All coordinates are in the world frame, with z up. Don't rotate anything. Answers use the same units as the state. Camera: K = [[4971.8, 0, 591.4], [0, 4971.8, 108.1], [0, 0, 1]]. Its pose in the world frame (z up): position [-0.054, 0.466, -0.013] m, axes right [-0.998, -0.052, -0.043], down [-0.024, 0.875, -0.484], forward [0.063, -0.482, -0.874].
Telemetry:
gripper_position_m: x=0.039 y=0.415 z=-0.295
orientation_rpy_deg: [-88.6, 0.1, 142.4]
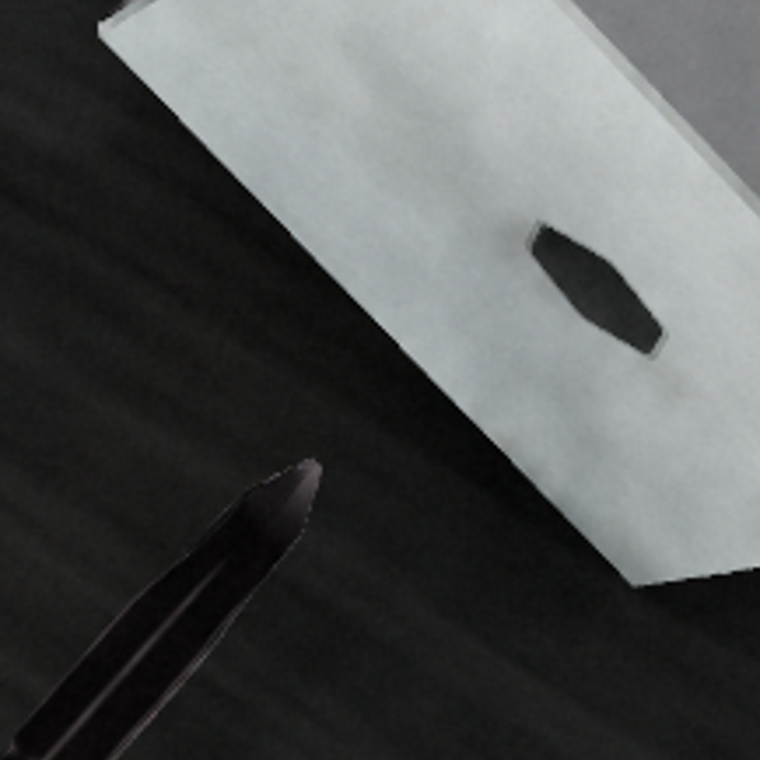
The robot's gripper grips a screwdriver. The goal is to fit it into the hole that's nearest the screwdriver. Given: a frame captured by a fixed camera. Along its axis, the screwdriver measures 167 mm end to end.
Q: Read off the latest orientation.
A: [-88.6, 0.1, 142.4]
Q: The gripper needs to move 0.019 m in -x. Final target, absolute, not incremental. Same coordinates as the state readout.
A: x=0.020 y=0.415 z=-0.295
